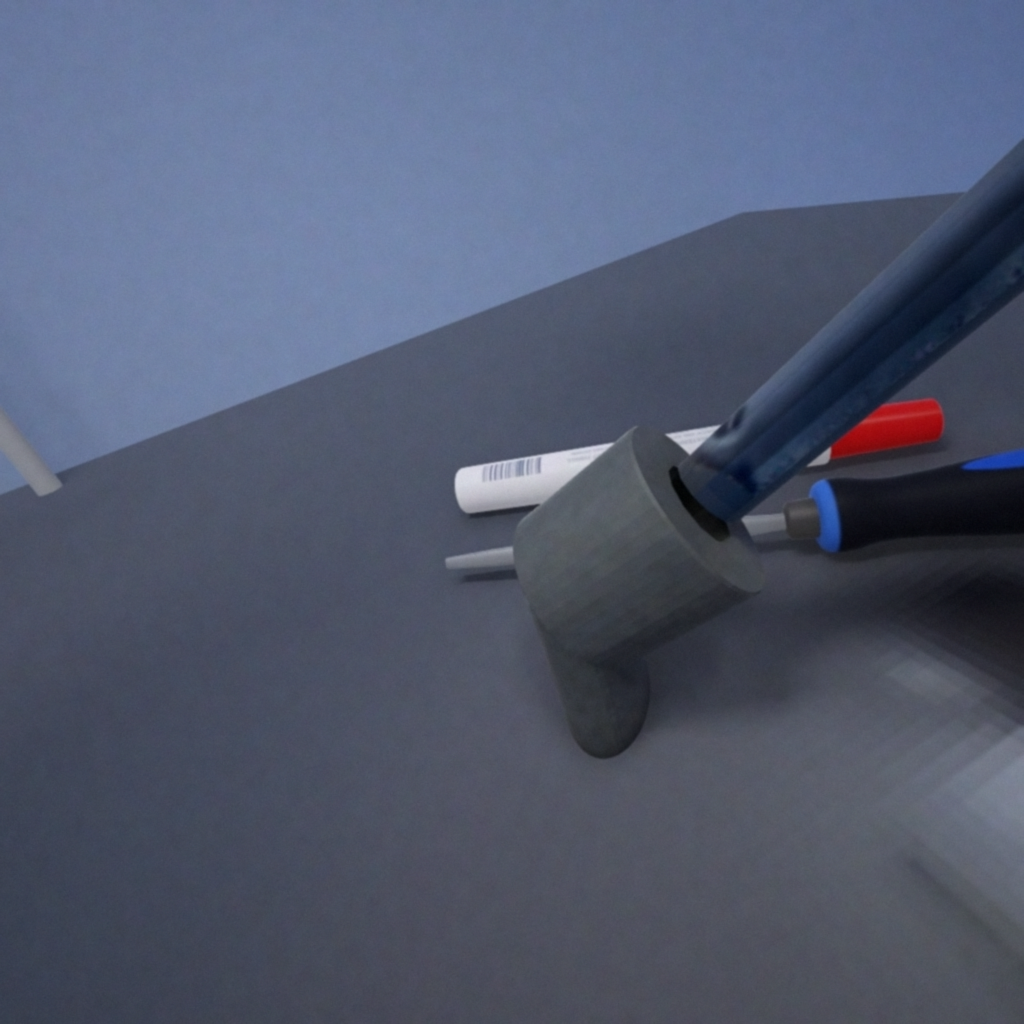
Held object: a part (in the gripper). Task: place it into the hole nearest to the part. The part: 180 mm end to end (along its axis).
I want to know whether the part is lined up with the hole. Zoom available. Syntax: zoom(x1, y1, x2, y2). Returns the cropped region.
zoom(554, 200, 1024, 670)
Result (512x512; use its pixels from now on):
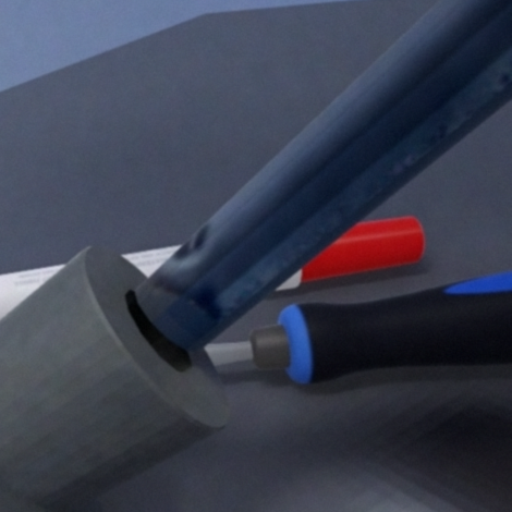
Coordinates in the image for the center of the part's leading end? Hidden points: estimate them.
(168, 318)
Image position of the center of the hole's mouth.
(159, 330)
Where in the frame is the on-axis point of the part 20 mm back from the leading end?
(271, 227)
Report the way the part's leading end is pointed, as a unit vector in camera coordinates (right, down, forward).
[-0.55, 0.63, 0.55]
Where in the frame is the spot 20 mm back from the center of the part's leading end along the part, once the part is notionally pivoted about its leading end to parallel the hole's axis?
(283, 238)
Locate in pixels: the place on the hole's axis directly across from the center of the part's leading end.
(164, 327)
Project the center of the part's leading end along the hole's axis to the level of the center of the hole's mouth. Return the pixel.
(162, 321)
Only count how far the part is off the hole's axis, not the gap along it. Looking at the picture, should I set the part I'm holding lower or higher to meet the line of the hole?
lower
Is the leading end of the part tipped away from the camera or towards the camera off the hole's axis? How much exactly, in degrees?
4 degrees away
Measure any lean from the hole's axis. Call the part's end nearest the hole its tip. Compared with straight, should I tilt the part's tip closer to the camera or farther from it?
Closer to the camera.
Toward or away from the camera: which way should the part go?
Toward the camera
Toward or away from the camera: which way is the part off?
Away from the camera
